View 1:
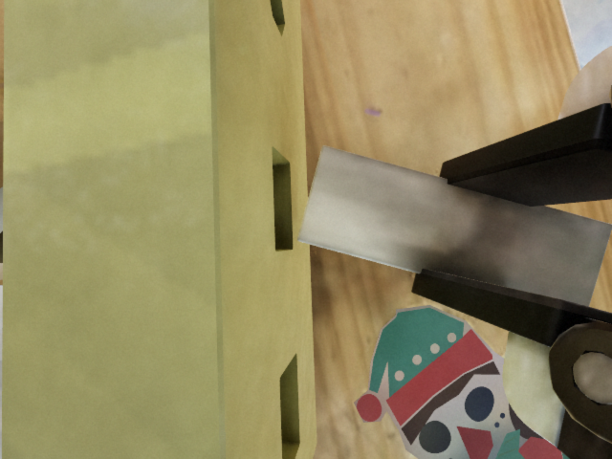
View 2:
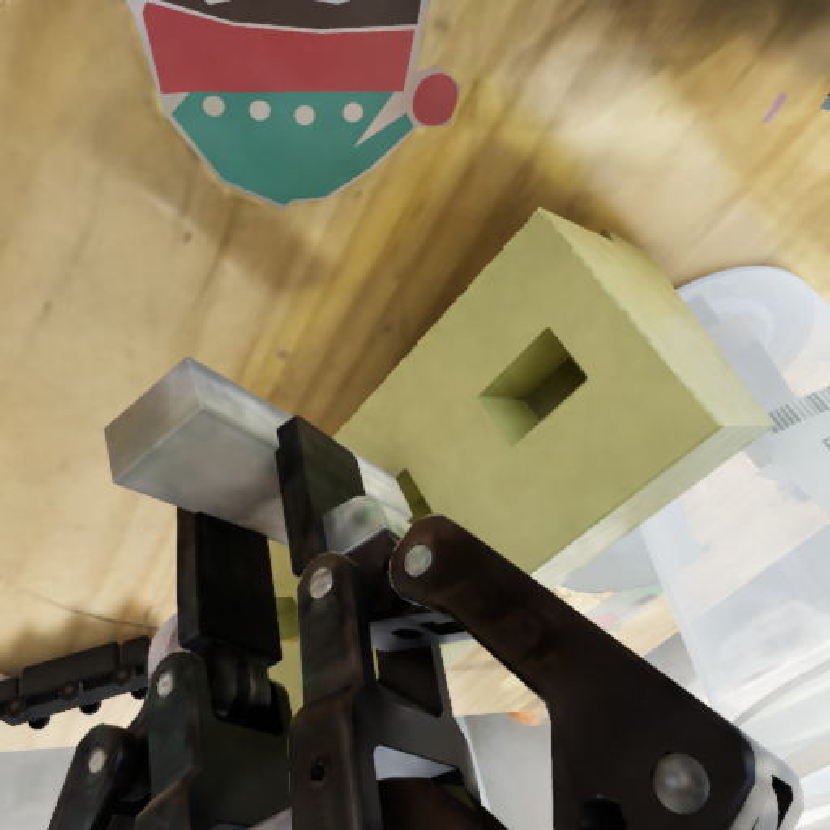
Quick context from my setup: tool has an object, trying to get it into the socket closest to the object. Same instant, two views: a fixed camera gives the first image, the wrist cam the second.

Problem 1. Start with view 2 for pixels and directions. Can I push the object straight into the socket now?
Not yet. Swing the object's rear end 20 degrees toward the bottom of the picture and 10 degrees further from the camera, pivoting on its leading end. Move the object 1 mm toward the bottom of the picture and 2 mm nearer to the camera. Then slide it straight in.
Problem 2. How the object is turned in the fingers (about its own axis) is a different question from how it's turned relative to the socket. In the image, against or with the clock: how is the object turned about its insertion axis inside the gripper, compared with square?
against the clock
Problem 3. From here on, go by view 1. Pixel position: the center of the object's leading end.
(309, 195)
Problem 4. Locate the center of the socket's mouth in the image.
(283, 202)
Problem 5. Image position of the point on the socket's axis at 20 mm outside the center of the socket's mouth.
(358, 197)
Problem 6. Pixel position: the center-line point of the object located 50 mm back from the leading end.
(485, 243)
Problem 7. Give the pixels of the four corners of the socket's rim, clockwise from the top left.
(271, 145), (290, 162), (293, 249), (275, 251)
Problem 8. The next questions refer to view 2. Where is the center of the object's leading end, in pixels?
(369, 520)
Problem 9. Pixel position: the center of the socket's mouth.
(391, 519)
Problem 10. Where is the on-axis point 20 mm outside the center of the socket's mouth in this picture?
(340, 527)
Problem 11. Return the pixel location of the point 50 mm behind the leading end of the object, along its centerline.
(241, 460)
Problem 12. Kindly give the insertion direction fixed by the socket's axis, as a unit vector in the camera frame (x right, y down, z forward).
[0.63, 0.01, 0.78]
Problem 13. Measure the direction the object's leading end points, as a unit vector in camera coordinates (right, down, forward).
[0.51, 0.37, 0.77]
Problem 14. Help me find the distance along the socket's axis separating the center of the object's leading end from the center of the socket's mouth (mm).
7 mm
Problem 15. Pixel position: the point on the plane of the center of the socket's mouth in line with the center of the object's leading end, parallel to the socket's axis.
(385, 517)
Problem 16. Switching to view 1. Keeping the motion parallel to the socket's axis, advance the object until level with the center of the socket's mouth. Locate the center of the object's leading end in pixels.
(284, 197)
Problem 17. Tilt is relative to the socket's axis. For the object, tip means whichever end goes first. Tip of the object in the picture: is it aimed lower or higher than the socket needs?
higher
